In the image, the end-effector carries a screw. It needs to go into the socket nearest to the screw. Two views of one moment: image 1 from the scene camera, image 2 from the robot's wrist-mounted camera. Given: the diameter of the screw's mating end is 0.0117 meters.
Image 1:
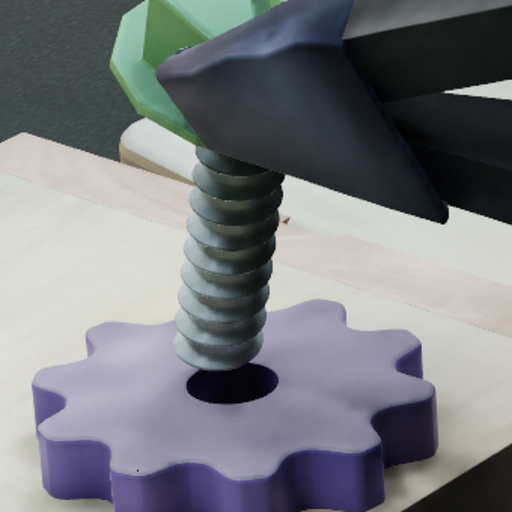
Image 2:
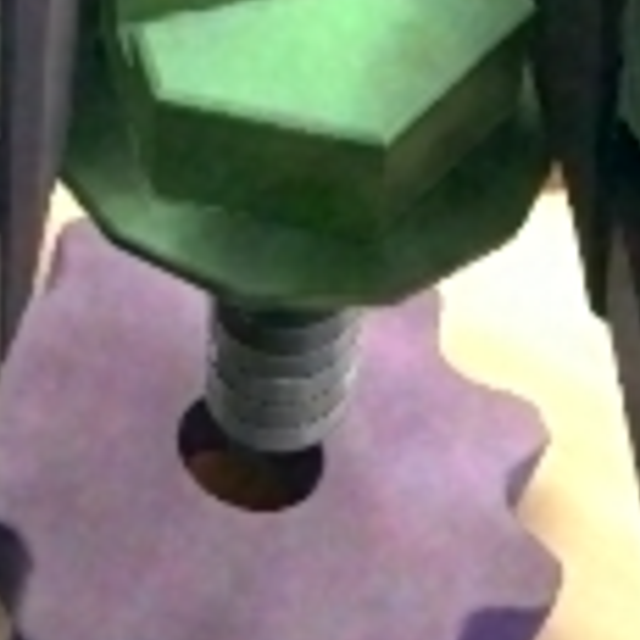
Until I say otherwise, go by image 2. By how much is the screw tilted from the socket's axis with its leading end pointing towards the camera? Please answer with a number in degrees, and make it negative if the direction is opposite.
-15
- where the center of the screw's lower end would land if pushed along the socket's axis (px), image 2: (259, 425)
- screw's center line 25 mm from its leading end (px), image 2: (283, 235)
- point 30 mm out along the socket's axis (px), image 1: (216, 172)
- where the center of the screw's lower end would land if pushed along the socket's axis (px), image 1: (215, 379)
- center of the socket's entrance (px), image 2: (251, 447)
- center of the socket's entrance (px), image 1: (232, 382)
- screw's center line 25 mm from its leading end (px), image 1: (232, 202)
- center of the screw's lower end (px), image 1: (213, 351)
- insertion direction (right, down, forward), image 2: [-0.21, 0.74, 0.64]
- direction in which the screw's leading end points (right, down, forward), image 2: [0.01, 0.60, 0.80]
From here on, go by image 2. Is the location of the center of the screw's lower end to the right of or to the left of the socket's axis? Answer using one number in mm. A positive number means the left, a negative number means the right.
0
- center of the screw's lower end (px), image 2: (272, 394)
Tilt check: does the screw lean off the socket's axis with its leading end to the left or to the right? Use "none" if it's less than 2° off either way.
right
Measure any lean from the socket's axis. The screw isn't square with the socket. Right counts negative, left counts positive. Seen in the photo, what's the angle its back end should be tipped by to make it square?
-8°
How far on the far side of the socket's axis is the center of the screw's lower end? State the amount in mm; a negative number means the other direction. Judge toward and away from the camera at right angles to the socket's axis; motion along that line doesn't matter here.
2
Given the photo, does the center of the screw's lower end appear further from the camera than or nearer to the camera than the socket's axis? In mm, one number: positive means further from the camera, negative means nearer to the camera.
2
